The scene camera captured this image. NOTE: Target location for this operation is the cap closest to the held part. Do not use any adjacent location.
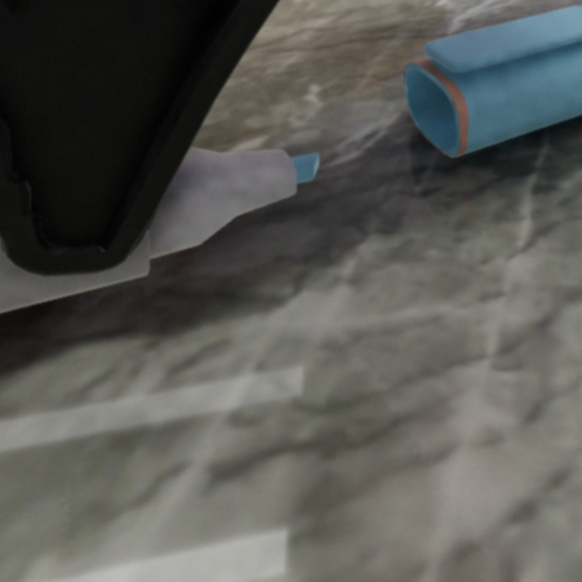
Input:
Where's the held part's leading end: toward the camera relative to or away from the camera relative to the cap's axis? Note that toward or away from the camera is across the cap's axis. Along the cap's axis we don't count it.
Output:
toward
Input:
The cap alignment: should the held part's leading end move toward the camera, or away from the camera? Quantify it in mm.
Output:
away, 8.4 mm
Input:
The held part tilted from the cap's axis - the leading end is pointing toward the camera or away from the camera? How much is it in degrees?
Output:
away, 6°
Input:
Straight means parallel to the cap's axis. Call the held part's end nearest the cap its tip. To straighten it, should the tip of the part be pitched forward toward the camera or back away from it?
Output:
The tip should be pitched forward toward the camera.
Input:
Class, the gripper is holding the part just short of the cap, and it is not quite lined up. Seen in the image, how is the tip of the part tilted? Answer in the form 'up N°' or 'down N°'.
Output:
down 5°
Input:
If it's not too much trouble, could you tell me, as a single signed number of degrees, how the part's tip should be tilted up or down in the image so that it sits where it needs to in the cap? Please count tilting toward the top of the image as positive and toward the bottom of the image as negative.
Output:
+5°
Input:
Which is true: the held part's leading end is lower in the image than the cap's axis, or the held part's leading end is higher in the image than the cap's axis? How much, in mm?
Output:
lower, 3.4 mm
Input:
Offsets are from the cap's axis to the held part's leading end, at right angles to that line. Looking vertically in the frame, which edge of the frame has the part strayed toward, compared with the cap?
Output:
The bottom edge
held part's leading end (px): x=322, y=161
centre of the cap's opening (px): x=430, y=108
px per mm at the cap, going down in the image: 5.3
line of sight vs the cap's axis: 68°
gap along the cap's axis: 24.1 mm
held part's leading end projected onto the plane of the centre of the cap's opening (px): x=452, y=121
